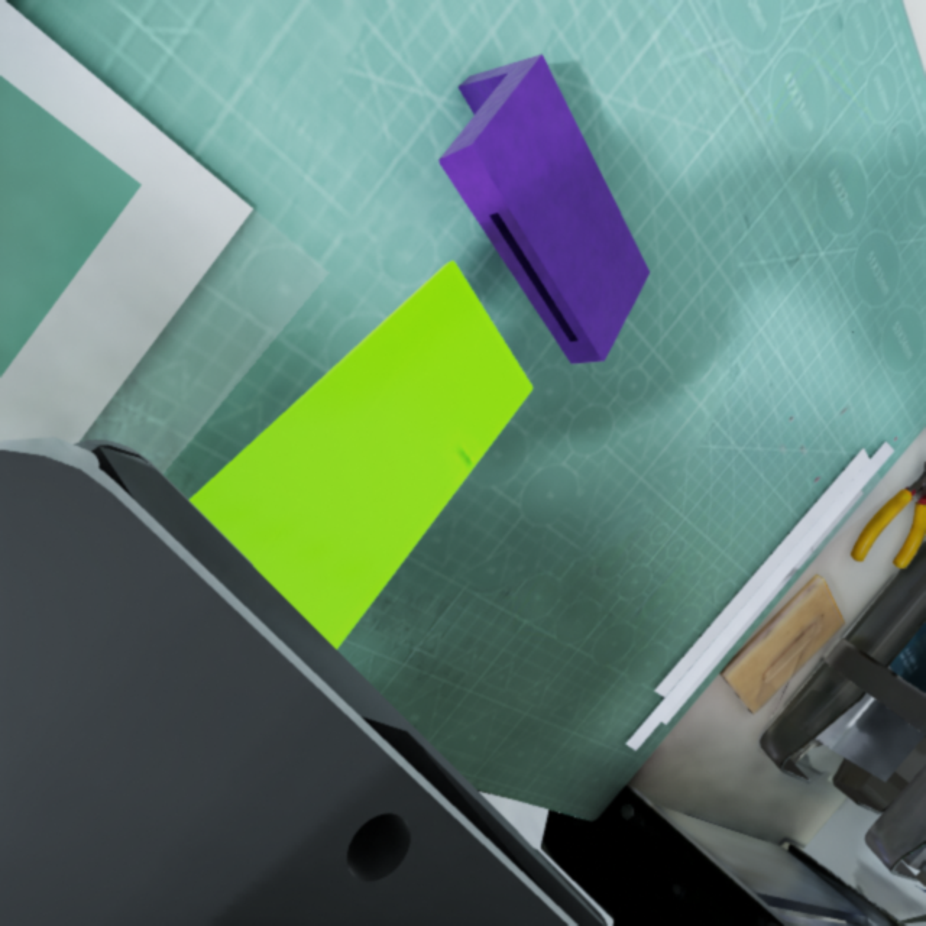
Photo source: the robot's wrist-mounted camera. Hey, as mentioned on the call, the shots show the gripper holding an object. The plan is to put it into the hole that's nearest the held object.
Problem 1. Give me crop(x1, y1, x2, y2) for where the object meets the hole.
crop(150, 140, 700, 690)
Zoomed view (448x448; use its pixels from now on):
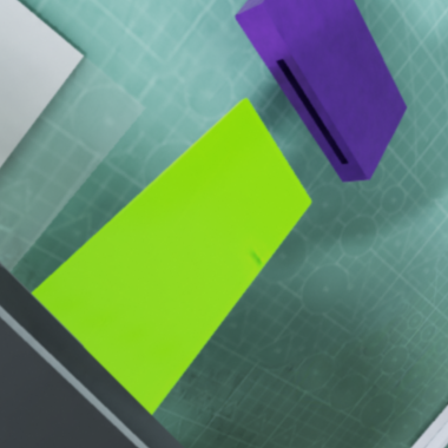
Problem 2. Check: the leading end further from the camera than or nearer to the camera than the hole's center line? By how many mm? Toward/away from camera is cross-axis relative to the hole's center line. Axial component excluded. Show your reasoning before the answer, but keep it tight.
Leading end at (279, 152), hole at (314, 115)
Gap along the axis ≈ 11.6 mm
Pushed straight in, it lands at (291, 132)
Its miss has a component of 26.4 px further from the camera
Scale that way ≈ 1.67 px/mm
Offset = 26.4 / 1.67 = 15.8 mm
Answer: Further, 15.8 mm
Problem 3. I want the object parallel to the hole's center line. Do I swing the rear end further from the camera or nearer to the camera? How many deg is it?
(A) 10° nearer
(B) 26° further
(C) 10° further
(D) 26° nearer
C
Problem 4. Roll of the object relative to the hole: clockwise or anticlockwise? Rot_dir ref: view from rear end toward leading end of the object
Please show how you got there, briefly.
Across its leading end, its midline runs from (245, 98) to (309, 201)
Matched to the hole, that would run from (250, 96) to (304, 202)
So it's rolled about 6° anticlockwise
Answer: Anticlockwise
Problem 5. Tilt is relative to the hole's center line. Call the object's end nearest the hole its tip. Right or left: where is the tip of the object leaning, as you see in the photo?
right
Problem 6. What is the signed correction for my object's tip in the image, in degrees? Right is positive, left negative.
-7°
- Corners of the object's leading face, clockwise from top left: (242, 100), (247, 97), (312, 200), (307, 202)
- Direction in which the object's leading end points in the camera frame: [0.51, -0.66, 0.55]
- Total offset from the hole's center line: 16.3 mm
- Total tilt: 12°
